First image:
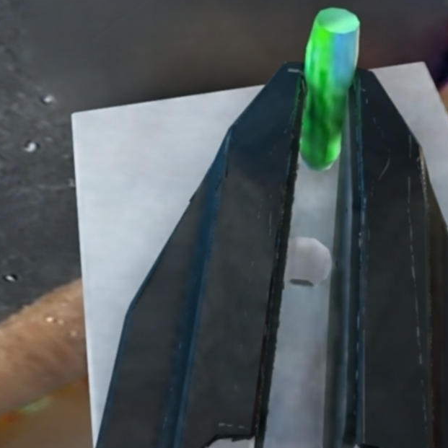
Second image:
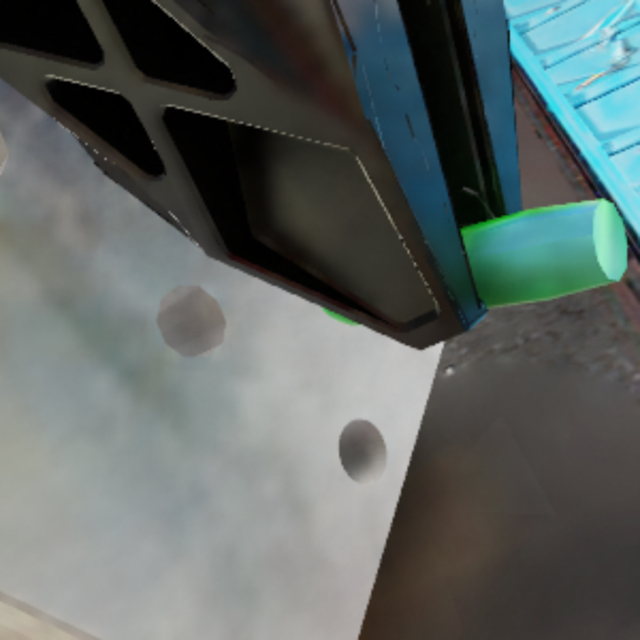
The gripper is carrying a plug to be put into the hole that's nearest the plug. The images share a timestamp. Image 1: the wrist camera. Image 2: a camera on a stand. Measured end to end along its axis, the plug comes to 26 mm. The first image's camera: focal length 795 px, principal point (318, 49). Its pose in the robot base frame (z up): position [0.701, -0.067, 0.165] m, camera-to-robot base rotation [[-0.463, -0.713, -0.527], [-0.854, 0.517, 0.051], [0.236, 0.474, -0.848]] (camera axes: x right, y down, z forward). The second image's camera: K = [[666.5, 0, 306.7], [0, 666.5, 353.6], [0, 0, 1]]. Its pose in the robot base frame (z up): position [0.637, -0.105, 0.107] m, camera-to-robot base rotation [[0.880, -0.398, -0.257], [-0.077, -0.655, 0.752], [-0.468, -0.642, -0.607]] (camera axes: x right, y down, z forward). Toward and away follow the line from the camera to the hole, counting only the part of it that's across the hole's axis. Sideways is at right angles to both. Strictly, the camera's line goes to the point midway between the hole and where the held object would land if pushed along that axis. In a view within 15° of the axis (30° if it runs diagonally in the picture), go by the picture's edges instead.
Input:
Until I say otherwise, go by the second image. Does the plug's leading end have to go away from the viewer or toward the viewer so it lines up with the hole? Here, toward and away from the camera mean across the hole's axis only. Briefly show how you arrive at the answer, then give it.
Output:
The second image: leading end at (337, 297), hole at (192, 321)
The first image: leading end at (316, 159), hole at (304, 261)
Let g be the gap along the axis, d the offset away from the second image's camera, and s the offset downward in the second image
s ≈ 4.8 mm
In the second image it looks 13.4 mm out along the axis: 0.56 g + 0.83 d - 0.04 s = 13.4
In the first image it looks -0.2 mm across the axis (right is positive): -0.99 d + 0.15 s = -0.2
Solving: g = 22.9 mm, d = 0.9 mm
So: toward

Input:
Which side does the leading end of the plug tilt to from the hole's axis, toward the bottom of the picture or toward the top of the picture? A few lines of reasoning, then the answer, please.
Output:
Leading end at (337, 297)
20 mm back along its center line: (524, 259)
If it were straight, that would be at (509, 216)
The difference has a component of 46.0 px toward the bottom of the picture
At about 13.1 px/mm, that's 46.0 / 13.1 = 3.5 mm
Its tail end leans asin(3.5 / 20) = 10° that way, so its leading end points toward the top of the picture
So: up
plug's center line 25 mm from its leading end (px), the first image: (339, 28)
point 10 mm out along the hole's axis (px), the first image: (308, 231)
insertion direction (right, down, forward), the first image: [-0.08, 0.68, 0.73]
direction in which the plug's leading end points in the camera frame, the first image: [-0.12, 0.79, 0.60]
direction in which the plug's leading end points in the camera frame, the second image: [-0.69, 0.08, 0.72]
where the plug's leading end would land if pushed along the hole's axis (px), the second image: (216, 353)
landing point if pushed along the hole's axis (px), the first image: (306, 235)

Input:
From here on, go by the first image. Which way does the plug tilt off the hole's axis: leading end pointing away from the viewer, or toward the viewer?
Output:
toward
